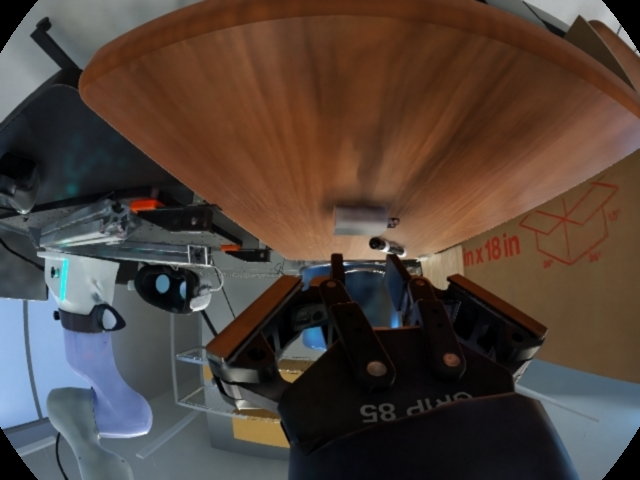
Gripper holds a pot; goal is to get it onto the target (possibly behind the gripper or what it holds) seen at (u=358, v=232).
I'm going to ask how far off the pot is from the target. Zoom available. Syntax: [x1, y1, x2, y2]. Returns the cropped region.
[260, 150, 450, 340]
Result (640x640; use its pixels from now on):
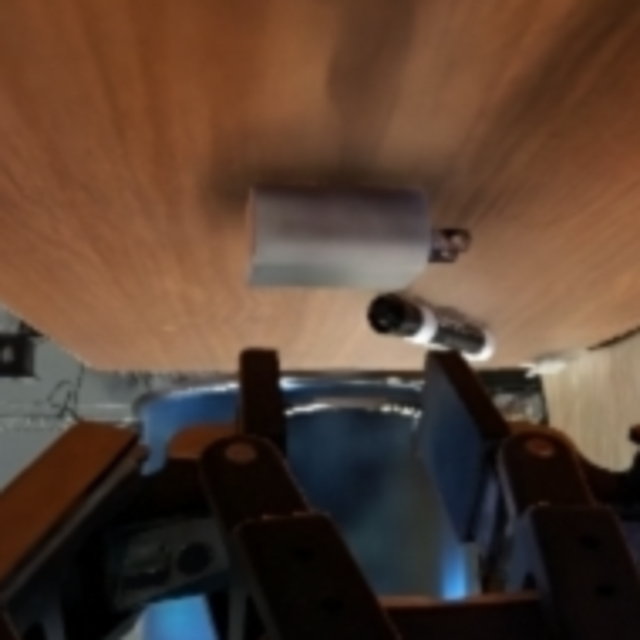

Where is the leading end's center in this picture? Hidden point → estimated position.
(310, 405)

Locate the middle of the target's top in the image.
(333, 279)

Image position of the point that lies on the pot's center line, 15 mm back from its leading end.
(311, 459)

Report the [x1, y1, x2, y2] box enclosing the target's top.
[244, 265, 429, 291]

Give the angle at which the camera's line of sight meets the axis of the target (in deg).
77

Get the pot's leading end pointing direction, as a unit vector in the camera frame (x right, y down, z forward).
[0.00, -0.96, 0.28]

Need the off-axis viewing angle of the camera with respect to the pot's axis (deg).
80

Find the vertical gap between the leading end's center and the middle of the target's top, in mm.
35

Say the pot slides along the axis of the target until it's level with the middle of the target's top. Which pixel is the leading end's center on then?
(308, 279)

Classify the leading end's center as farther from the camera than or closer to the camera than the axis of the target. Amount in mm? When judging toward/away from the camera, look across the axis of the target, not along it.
Can't tell exactly from this view: somewhere between 3 mm closer and 14 mm farther. I'd look again from closer, or from another side.

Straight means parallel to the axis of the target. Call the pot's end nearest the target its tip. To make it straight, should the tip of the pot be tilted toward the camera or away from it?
The tip should be tilted 5° toward the camera.

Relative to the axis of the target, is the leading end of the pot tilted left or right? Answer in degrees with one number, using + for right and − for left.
-1
